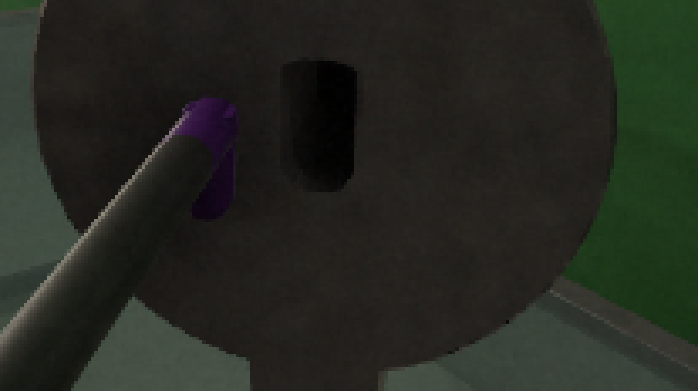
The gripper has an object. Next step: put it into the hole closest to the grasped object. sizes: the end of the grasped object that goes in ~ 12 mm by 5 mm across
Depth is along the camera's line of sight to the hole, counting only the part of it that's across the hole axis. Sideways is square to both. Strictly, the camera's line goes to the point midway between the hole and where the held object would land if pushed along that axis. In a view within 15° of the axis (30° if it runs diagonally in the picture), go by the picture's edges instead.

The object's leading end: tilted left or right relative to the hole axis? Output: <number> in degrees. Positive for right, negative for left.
0.0

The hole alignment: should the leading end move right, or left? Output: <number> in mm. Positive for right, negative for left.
7.8

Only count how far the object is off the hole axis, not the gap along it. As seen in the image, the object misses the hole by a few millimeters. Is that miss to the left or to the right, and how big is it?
To the left, 7.8 mm

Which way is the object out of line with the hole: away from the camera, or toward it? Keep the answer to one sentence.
It is out of line away from the camera.

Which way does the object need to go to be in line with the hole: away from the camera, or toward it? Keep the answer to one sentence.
It needs to go toward the camera.

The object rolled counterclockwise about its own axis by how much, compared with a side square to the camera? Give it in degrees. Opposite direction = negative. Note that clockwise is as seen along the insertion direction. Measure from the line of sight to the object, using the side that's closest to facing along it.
29.1

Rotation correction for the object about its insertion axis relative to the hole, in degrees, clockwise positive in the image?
-3.0

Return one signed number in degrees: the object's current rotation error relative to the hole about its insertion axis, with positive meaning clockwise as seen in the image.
3.0
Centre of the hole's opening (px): (317, 127)
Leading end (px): (215, 150)
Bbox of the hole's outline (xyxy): [280, 58, 356, 192]
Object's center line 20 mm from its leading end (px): (149, 246)
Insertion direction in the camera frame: [0.08, -0.35, 0.93]
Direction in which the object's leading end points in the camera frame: [0.08, -0.35, 0.93]
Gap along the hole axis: 6.3 mm
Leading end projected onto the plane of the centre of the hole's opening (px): (231, 128)
